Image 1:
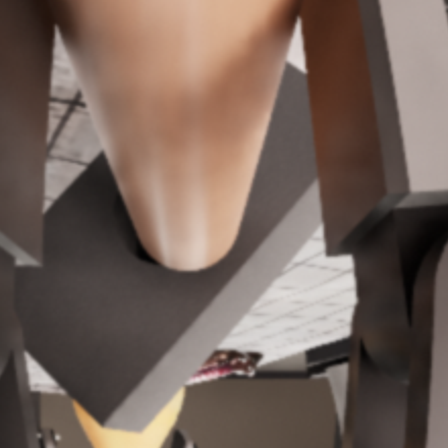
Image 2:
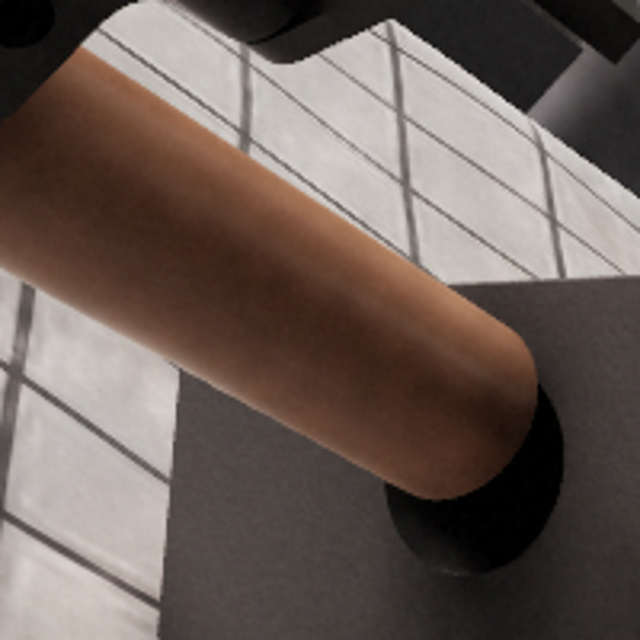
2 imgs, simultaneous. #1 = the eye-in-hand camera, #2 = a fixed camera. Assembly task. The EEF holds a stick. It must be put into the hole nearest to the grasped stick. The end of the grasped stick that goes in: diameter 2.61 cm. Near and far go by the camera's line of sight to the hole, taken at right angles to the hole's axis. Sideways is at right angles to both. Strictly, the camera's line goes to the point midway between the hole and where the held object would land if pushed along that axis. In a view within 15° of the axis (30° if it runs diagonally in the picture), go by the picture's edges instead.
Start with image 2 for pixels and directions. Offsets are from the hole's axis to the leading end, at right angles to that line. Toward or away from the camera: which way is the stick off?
Away from the camera
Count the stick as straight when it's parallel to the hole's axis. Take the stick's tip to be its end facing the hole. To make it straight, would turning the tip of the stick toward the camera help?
No
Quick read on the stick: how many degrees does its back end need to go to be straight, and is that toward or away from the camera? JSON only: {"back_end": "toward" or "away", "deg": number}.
{"back_end": "toward", "deg": 4}
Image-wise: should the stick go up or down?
Down
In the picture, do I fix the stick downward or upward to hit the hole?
Fix it downward in the picture.
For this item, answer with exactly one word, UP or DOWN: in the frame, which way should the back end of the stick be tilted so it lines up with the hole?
DOWN
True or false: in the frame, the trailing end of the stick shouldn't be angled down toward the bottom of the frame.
False
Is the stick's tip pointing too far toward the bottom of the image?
Yes
